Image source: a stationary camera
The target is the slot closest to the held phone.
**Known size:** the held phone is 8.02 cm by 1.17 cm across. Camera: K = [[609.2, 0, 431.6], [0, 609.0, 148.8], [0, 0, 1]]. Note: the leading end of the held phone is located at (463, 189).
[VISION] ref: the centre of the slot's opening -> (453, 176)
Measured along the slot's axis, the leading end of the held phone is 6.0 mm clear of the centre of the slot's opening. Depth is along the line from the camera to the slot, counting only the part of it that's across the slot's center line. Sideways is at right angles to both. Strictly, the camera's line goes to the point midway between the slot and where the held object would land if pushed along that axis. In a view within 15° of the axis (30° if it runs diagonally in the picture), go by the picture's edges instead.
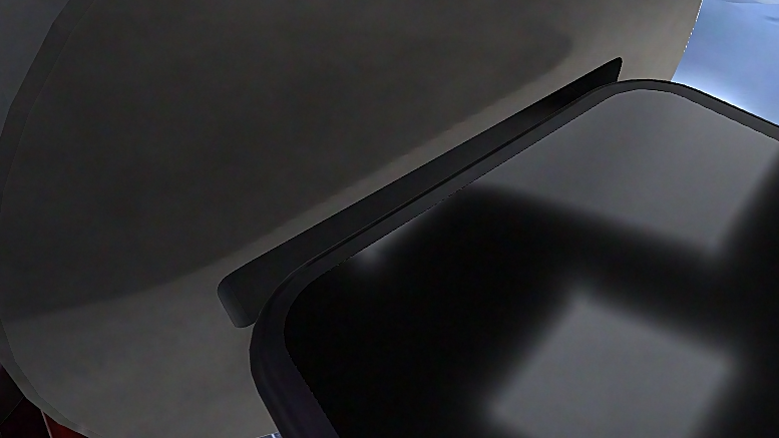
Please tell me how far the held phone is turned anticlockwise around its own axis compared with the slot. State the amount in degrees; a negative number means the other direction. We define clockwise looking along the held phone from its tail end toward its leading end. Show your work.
Across its leading end, its midline runs from (276, 305) to (607, 99)
Matched to the slot, that would run from (273, 299) to (607, 105)
So it's rolled about 2° anticlockwise
=> 2

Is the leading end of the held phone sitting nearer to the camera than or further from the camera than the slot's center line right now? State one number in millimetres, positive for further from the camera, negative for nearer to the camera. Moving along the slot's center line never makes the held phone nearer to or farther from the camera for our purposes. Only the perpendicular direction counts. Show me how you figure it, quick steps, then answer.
Leading end at (463, 189), slot at (453, 176)
Gap along the axis ≈ 6.0 mm
Pushed straight in, it lands at (440, 166)
Its miss has a component of 16.3 px nearer to the camera
Scale that way ≈ 3.02 px/mm
Offset = 16.3 / 3.02 = 5.4 mm
=> -5.4

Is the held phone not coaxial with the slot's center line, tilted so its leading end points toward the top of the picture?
No

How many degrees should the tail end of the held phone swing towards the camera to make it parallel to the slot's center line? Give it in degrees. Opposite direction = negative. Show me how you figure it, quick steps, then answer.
If it were straight, the held phone would be seen about 62° from end-on
It's seen about 52° from end-on
Its tail end leans 62 - 52 = 10° nearer to the camera, so its leading end points further from the camera
=> -10

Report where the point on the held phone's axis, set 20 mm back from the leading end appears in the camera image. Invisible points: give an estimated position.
(553, 262)

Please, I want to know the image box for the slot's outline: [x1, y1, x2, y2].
[211, 52, 625, 333]

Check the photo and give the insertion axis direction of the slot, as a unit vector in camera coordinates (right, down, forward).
[-0.60, -0.59, 0.54]

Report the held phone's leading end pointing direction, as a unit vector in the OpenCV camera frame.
[-0.58, -0.45, 0.68]
